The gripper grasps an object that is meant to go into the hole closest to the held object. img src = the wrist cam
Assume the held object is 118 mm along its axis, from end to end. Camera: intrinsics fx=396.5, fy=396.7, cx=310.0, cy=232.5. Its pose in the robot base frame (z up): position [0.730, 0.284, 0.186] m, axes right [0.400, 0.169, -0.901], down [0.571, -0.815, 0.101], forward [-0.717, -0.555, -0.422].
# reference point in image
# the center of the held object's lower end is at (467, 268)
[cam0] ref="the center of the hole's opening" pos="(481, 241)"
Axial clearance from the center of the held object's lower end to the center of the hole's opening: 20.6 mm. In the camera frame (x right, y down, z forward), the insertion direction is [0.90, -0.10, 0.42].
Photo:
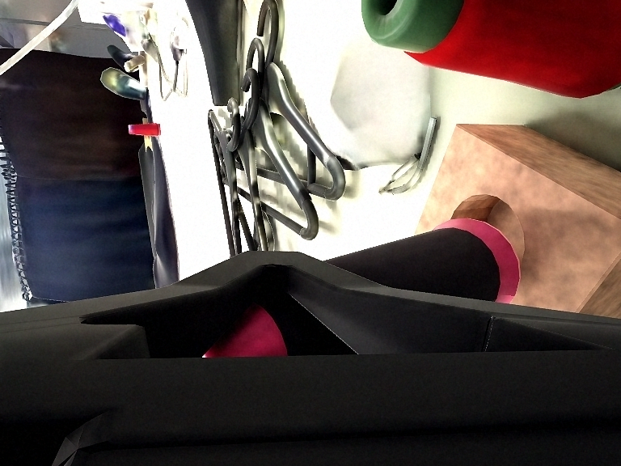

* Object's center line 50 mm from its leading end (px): (394, 301)
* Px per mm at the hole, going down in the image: 2.3
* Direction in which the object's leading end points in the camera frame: [0.72, -0.14, 0.68]
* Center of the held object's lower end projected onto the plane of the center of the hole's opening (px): (503, 261)

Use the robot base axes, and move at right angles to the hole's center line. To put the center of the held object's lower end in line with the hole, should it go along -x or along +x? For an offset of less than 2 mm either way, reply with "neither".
-x

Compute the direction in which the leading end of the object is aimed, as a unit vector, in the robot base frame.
[-0.28, -0.15, -0.95]

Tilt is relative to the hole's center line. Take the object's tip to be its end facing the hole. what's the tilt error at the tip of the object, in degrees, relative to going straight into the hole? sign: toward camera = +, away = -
-18°

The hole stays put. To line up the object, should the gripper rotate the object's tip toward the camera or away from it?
Rotate the tip 18° toward the camera.

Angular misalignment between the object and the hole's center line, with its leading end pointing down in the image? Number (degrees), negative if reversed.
-6

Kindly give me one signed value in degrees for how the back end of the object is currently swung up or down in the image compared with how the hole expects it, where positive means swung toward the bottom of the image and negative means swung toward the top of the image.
+6°

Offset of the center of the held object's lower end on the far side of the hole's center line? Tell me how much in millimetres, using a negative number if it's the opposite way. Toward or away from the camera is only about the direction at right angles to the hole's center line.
-8.8

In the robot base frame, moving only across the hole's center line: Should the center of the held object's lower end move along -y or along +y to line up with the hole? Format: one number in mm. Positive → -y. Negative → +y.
-0.8

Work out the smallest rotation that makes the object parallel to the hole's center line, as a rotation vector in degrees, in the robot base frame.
[9, -16, 0]

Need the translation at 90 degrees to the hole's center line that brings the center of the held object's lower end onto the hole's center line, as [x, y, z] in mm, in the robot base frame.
[-13.3, 0.8, 0.0]

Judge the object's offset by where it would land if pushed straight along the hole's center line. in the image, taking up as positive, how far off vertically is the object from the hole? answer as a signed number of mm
-10.0 mm

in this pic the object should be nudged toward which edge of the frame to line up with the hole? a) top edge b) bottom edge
a
